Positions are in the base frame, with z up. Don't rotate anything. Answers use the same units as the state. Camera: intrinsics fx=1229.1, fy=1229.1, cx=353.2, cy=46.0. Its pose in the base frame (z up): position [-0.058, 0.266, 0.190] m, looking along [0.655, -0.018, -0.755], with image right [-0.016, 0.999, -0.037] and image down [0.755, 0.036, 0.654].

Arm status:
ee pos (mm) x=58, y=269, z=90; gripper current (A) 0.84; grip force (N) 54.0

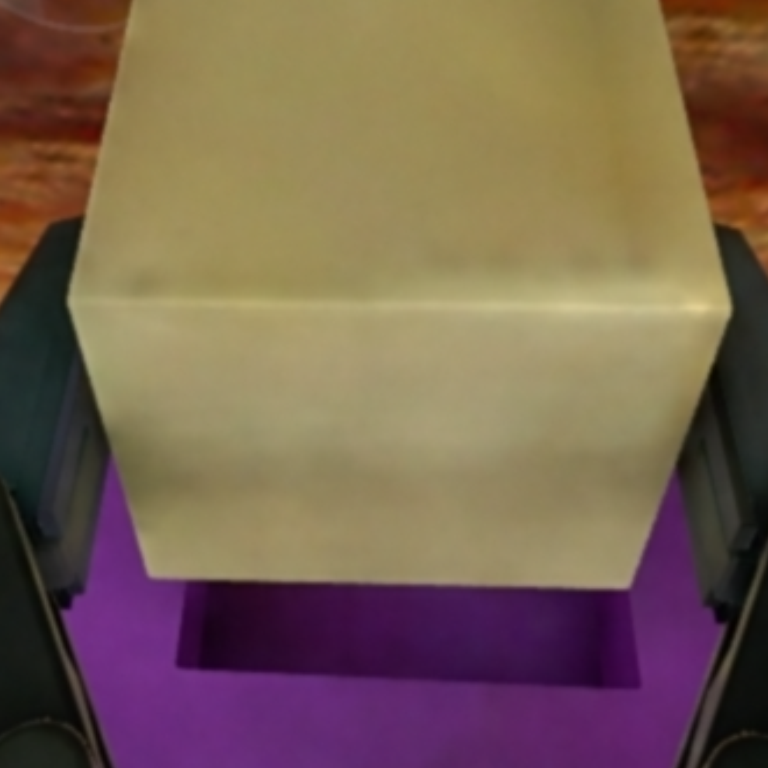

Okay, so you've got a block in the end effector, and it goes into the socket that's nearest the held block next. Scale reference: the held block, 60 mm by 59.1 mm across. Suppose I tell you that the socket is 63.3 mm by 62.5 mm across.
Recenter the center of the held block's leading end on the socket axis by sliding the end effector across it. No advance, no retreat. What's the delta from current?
x=0, y=4, z=0
